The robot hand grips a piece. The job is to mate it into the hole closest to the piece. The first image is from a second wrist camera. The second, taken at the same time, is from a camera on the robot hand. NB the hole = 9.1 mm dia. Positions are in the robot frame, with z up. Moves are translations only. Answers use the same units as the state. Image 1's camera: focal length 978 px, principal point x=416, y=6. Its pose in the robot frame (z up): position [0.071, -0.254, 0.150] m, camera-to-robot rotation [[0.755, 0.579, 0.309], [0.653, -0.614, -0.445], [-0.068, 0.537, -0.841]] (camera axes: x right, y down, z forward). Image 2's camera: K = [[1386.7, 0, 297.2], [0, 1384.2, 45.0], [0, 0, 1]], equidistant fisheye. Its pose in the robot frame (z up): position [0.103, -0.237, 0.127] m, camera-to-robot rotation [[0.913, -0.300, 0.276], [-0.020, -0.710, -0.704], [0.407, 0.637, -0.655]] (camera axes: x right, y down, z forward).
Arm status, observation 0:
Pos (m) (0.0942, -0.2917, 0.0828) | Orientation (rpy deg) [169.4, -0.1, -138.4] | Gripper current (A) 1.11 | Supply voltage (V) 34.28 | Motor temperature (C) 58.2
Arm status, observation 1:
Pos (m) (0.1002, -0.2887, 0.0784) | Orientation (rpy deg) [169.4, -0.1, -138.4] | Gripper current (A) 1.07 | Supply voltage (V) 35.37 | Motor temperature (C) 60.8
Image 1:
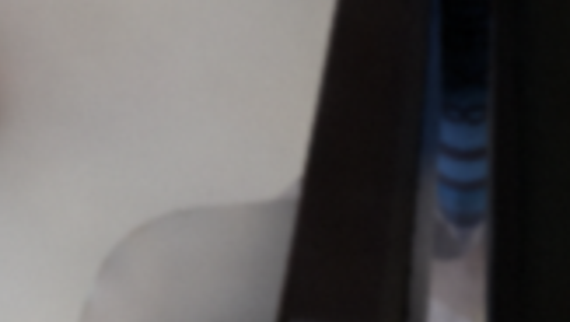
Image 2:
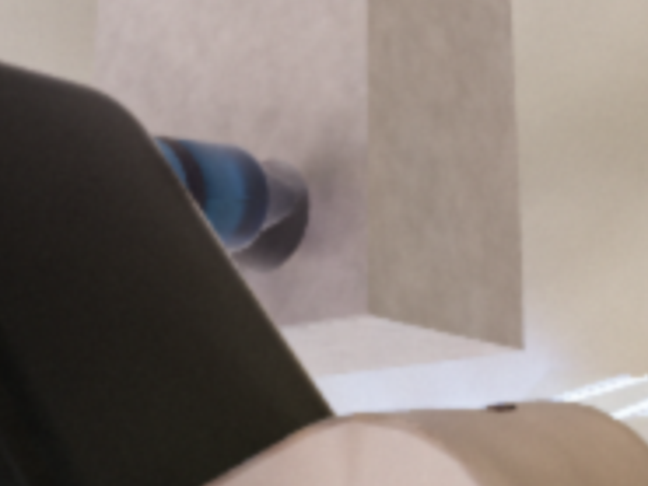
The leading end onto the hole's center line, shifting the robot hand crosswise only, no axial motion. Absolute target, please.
(0.0986, -0.2903, 0.0780)
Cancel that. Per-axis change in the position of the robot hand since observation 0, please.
(0.0060, 0.0030, -0.0044)
